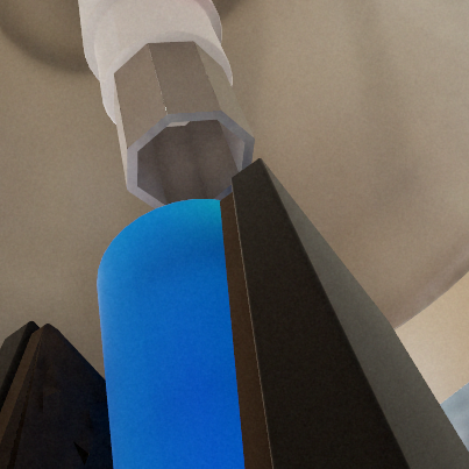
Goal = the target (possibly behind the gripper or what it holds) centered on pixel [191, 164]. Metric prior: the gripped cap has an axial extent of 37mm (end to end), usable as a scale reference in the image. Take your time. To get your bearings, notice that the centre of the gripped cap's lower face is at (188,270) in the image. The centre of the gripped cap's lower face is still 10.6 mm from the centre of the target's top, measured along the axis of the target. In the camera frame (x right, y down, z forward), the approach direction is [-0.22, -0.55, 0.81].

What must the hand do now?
Swing the gripped cap's rear end 4.1° to the far side, pivoting on its leading end. Move the gripped cap 4 mm right and 8 mm to the near side. Then push it straight on.
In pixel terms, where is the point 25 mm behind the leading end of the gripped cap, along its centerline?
(235,449)
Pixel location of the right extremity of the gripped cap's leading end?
(275,243)
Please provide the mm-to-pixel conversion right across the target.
7.2
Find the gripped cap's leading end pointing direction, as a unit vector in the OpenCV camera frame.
[-0.22, -0.48, 0.85]
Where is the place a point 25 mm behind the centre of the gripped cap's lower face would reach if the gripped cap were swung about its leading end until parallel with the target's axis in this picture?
(235,459)
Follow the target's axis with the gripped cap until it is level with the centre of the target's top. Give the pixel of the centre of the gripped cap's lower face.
(175,214)
